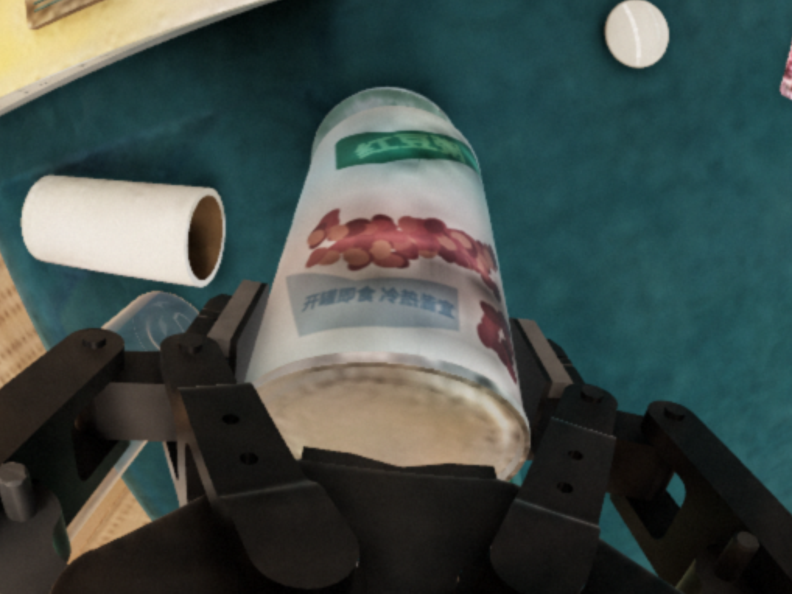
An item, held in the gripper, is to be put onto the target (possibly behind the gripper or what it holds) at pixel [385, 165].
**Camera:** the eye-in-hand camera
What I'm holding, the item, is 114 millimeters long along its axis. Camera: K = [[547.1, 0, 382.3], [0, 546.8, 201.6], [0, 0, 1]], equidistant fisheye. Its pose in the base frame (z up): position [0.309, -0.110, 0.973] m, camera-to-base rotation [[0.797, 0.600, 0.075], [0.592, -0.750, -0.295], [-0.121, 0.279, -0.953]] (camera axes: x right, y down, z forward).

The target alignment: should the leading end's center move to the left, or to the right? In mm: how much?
7.0 mm left
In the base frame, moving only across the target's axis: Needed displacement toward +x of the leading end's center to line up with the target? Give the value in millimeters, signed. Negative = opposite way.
-6.2
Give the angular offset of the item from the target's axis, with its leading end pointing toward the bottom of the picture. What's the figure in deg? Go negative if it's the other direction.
-16.3
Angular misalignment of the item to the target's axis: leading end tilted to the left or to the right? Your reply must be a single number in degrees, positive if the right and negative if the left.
-4.3
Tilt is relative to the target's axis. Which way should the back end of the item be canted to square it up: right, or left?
It should be canted left.
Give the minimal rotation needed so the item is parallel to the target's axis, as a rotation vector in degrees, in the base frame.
[-11, -13, 0]
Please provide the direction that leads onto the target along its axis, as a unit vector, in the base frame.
[0.00, 0.00, -1.00]
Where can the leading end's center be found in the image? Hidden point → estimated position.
[394, 185]
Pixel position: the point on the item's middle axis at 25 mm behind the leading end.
[393, 223]
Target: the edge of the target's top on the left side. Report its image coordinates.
[309, 163]
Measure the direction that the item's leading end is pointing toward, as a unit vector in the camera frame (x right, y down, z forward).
[0.04, -0.54, 0.84]
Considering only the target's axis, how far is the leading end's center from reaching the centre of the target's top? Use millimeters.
Unclear when looking along the axis: about 10 to 34 mm. A side view would help.
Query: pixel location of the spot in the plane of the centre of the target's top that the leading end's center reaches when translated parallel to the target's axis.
[401, 168]
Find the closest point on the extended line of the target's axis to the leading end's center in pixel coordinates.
[376, 182]
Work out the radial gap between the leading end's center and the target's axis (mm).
7.1
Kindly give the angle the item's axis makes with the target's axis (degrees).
16.9
